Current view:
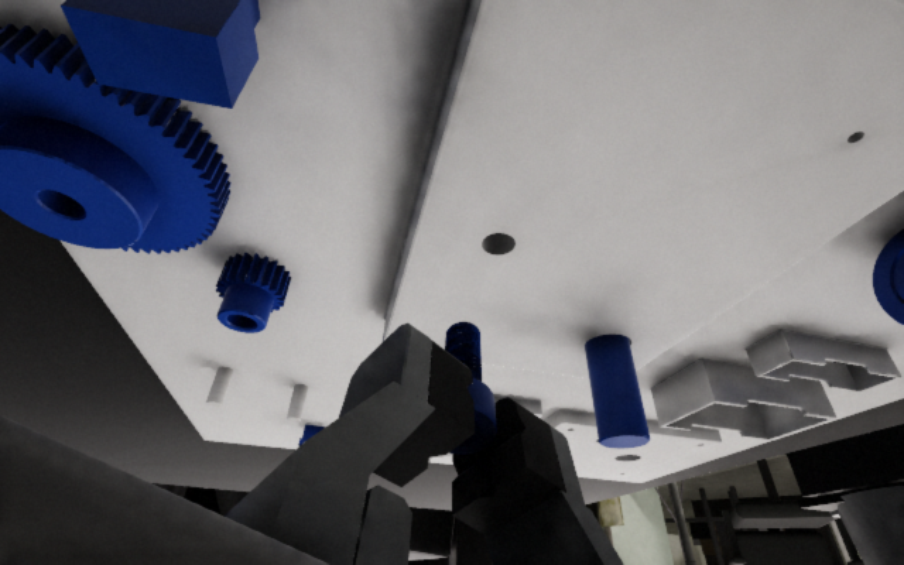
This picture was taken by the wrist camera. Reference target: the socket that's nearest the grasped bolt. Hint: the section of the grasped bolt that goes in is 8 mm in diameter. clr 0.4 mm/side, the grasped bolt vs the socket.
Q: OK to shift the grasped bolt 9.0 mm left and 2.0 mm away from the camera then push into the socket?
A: Not yet. That move goes the wrong way. Tilt the grasped bolt's tail end 23.5° away from the camera, pivoting on its leading end. Move the grasped bolt 9.0 mm right and 2.0 mm away from the camera. Then slide it straight in.

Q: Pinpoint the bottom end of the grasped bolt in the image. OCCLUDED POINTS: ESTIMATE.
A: (463, 334)

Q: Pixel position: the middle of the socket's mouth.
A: (498, 244)

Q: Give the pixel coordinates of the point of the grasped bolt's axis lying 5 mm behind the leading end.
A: (462, 348)

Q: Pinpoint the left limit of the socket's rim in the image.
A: (481, 244)

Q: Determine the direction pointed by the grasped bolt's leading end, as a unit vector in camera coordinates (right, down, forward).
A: [0.03, -0.52, 0.85]

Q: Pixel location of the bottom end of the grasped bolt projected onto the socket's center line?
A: (501, 339)

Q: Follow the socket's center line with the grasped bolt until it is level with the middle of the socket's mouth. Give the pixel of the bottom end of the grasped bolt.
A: (465, 240)
